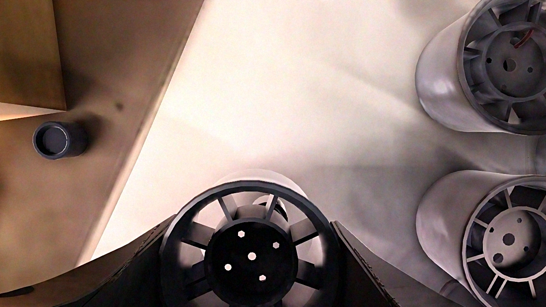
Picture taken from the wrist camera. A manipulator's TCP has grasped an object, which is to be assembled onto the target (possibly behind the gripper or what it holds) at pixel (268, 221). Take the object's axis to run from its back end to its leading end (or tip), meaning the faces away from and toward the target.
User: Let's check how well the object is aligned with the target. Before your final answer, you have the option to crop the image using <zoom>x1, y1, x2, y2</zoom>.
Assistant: <zoom>160, 127, 340, 307</zoom>
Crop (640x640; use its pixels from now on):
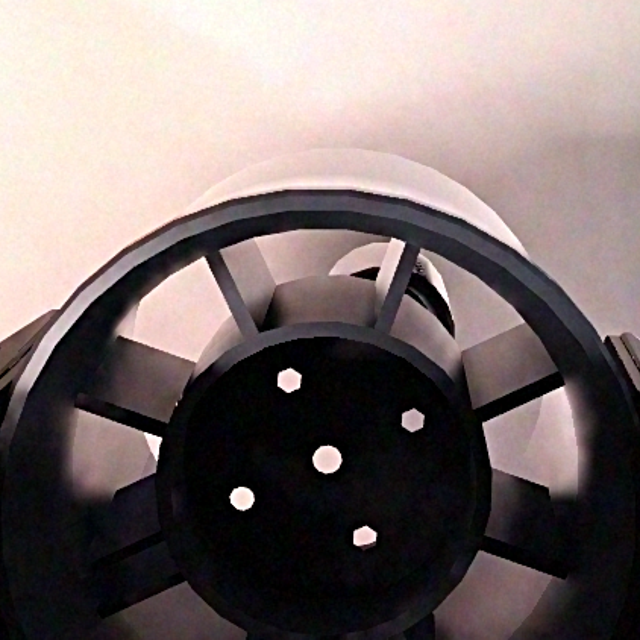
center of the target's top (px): (384, 337)
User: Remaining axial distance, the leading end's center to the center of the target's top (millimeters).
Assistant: Can't tell exactly when looking along the axis: about 0 to 15 mm. A look from the side would help.
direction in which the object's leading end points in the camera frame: [-0.01, -0.08, 1.00]
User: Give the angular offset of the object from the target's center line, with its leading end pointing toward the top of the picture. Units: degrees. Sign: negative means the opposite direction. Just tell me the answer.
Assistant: +1
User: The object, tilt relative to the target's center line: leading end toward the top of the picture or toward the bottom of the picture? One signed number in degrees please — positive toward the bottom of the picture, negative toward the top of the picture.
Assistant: -1
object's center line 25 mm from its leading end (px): (330, 430)
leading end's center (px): (338, 364)
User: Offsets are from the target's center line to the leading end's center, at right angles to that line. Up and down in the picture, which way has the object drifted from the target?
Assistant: Down
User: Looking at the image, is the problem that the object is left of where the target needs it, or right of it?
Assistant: It's left of it.
